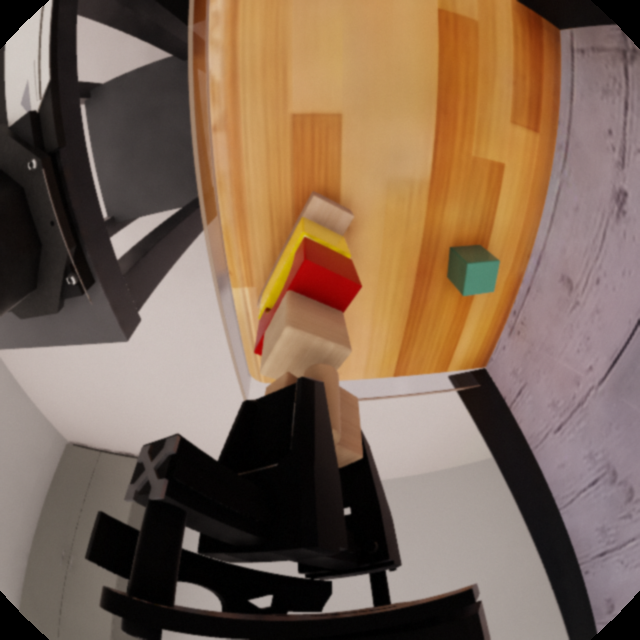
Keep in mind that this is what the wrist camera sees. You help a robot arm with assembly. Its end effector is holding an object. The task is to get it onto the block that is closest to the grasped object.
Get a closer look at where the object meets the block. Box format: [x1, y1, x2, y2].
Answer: [220, 240, 430, 450]
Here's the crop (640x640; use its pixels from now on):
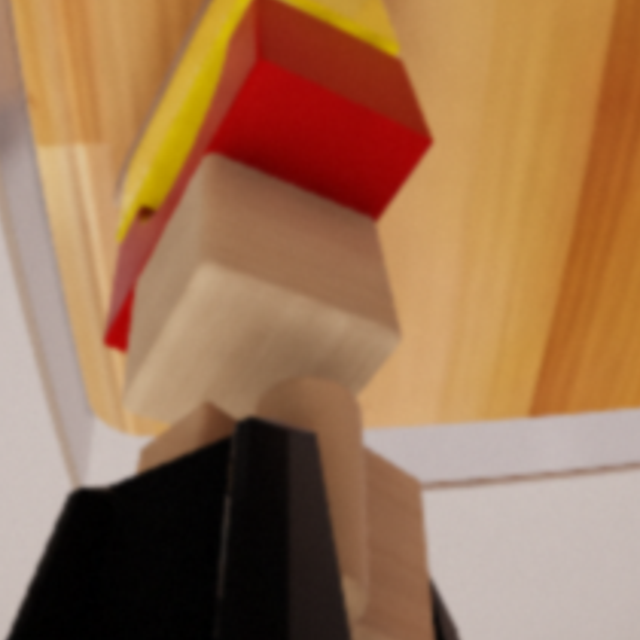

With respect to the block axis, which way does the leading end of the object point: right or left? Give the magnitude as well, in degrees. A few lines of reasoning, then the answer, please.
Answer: Leading end at (282, 464)
10 mm back along its center line: (278, 530)
If it were straight, that would be at (286, 531)
The difference has a component of 7.1 px left
At about 8.78 px/mm, that's 7.1 / 8.78 = 0.8 mm
Its tail end leans asin(0.8 / 10) = 5° that way, so its leading end points right
Answer: right, 5 degrees

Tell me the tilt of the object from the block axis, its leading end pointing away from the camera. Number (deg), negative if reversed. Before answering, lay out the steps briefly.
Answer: If it were straight, the object would be seen about 51° from end-on
It's seen about 50° from end-on
Its tail end leans 51 - 50 = 1° closer to the camera, so its leading end points farther from the camera
Answer: 1

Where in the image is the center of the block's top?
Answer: (257, 380)

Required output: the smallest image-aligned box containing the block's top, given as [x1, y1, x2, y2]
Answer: [117, 265, 407, 470]

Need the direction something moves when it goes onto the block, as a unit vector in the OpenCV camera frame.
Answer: [-0.06, -0.59, 0.80]

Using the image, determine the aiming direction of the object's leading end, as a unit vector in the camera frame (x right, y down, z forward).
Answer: [0.02, -0.58, 0.81]

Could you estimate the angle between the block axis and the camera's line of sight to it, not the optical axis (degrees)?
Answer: 45 degrees

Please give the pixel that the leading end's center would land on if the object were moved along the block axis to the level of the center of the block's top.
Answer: (277, 379)
